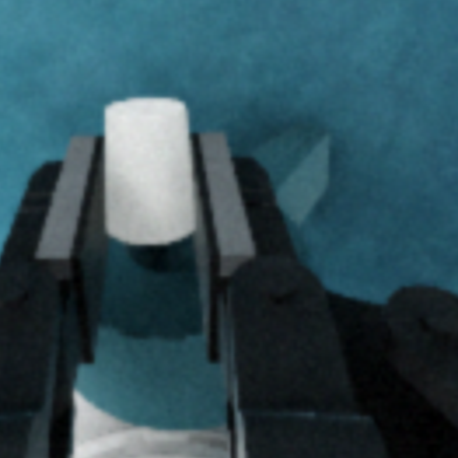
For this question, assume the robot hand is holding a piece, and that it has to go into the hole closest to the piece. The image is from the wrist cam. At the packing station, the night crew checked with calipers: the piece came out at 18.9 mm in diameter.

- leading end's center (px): x=150, y=223
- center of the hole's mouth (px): x=175, y=240
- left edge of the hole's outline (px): x=123, y=242
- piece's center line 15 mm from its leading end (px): x=147, y=152
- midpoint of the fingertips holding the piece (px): x=149, y=192
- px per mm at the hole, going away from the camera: 2.4
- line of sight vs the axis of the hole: 56°
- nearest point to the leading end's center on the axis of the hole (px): x=172, y=184
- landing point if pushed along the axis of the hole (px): x=154, y=285
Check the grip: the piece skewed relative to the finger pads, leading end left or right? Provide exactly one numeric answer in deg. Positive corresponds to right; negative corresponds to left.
0
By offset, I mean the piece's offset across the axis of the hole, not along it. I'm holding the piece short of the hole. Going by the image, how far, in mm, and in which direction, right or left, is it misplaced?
5.2 mm, left
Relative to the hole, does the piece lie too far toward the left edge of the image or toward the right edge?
It lies too far toward the left edge.
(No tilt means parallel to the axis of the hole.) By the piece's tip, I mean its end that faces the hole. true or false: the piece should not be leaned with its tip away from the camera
false
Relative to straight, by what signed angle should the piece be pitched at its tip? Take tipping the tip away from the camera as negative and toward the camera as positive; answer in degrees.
-6°
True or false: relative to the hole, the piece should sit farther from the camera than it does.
True
